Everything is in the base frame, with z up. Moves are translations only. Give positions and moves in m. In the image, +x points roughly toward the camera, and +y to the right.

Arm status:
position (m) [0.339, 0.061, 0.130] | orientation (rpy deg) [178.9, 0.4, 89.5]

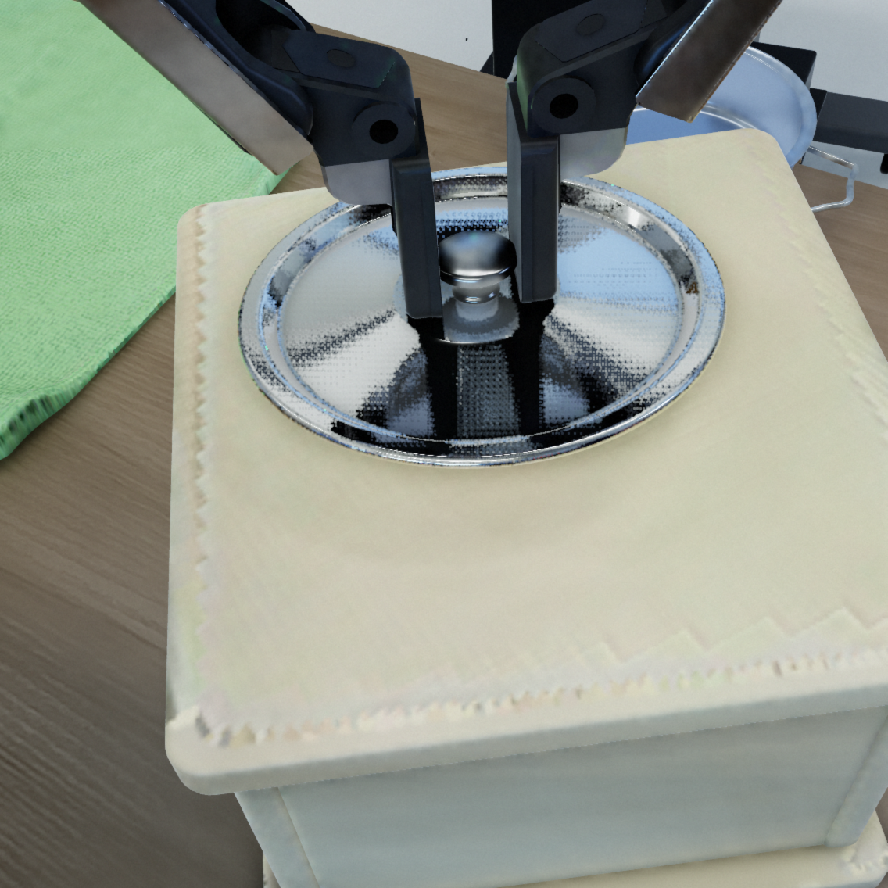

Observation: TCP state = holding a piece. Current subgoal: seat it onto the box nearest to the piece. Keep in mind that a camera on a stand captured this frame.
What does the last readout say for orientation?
[178.9, 0.4, 89.5]
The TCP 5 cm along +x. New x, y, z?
[0.389, 0.061, 0.130]
